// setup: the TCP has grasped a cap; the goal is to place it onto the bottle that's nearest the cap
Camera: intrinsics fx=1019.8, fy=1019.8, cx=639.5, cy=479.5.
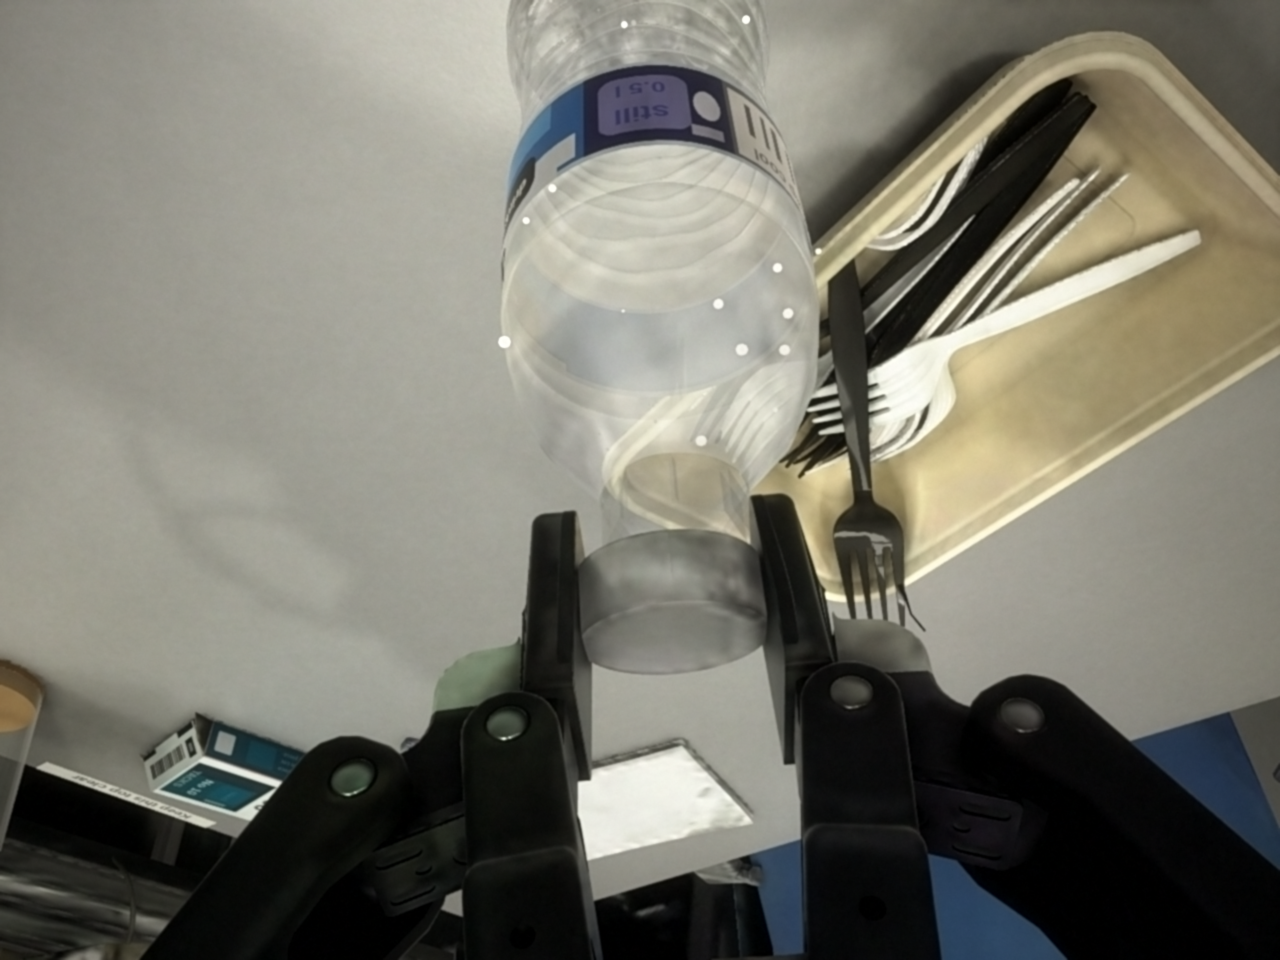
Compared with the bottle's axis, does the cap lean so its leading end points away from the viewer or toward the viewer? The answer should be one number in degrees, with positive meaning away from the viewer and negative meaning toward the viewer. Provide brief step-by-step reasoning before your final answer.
If it were straight, the cap would be seen about 54° from end-on
It's seen about 64° from end-on
Its rear end leans 64 - 54 = 10° away from the viewer, so its leading end points toward the viewer
Answer: -10
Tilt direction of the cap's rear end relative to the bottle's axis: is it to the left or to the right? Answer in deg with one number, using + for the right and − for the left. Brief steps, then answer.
Leading end at [667, 570]
10 mm back along its center line: [673, 630]
If it were straight, that would be at [671, 625]
The difference has a component of 1.5 px to the right
At about 6.65 px/mm, that's 1.5 / 6.65 = 0.2 mm
Its rear end leans asin(0.2 / 10) = 1° that way, so its leading end points to the left
Answer: 1
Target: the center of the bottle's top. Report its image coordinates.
[678, 545]
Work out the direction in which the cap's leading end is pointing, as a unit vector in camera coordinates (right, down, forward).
[-0.07, -0.86, 0.51]
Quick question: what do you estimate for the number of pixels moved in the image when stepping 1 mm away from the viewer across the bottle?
3.8
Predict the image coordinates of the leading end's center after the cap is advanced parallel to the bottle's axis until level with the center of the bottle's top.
[666, 545]
